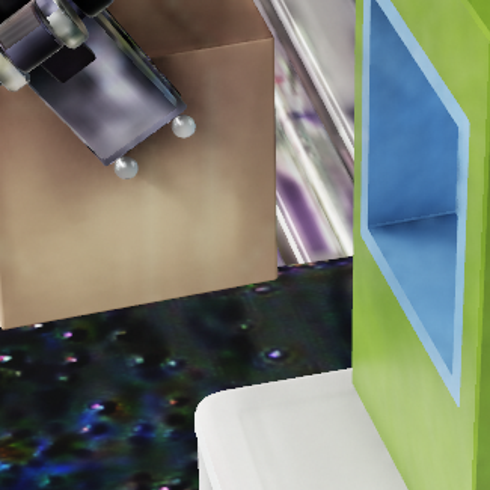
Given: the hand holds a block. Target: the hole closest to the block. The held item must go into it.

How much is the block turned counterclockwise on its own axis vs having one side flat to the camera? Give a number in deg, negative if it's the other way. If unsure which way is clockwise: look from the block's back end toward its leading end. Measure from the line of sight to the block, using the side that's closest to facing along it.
-34
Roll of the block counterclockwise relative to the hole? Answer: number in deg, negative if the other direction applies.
-1
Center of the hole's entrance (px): (411, 182)
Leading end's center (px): (239, 91)
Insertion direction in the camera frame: [0.95, -0.17, 0.26]
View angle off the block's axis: 77°
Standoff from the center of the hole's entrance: 33.4 mm
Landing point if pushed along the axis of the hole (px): (390, 67)
